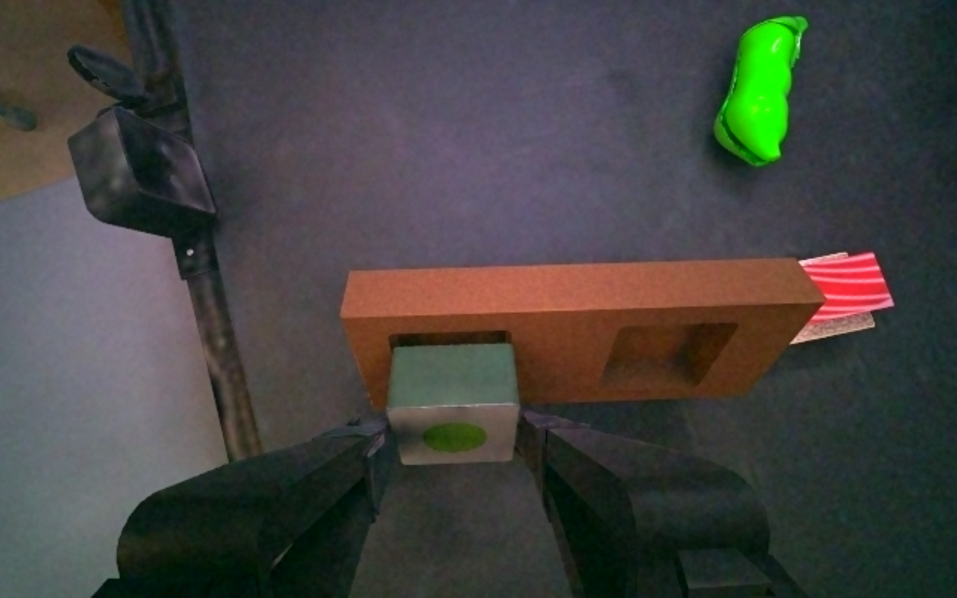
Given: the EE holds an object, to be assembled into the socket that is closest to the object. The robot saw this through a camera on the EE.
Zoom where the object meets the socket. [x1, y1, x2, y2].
[380, 310, 580, 510]
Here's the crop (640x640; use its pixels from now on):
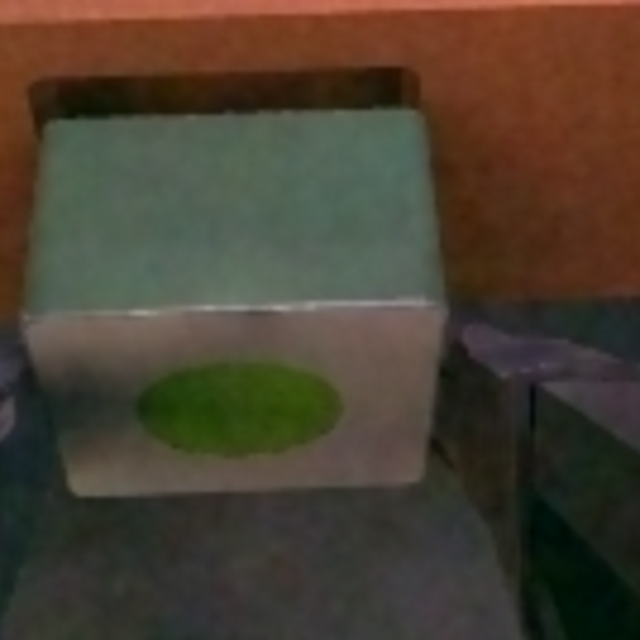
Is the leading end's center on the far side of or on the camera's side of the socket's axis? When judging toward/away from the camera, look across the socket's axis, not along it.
Far side
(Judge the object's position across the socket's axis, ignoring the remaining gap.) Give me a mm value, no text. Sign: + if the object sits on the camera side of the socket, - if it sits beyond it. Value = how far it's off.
-1.5
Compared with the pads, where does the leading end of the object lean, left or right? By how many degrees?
1° left
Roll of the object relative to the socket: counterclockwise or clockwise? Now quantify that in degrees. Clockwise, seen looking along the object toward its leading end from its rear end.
0°
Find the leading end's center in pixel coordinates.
(240, 218)
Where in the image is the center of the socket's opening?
(232, 185)
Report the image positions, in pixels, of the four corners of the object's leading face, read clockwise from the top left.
(38, 117), (426, 104), (407, 302), (84, 314)
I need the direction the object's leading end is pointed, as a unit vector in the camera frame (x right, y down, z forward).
[-0.04, -0.73, 0.68]
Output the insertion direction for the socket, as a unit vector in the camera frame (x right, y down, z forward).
[-0.04, -0.74, 0.68]
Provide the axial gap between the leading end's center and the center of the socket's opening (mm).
3.2
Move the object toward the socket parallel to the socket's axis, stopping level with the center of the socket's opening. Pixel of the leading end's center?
(240, 193)
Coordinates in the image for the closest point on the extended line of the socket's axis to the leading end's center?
(232, 210)
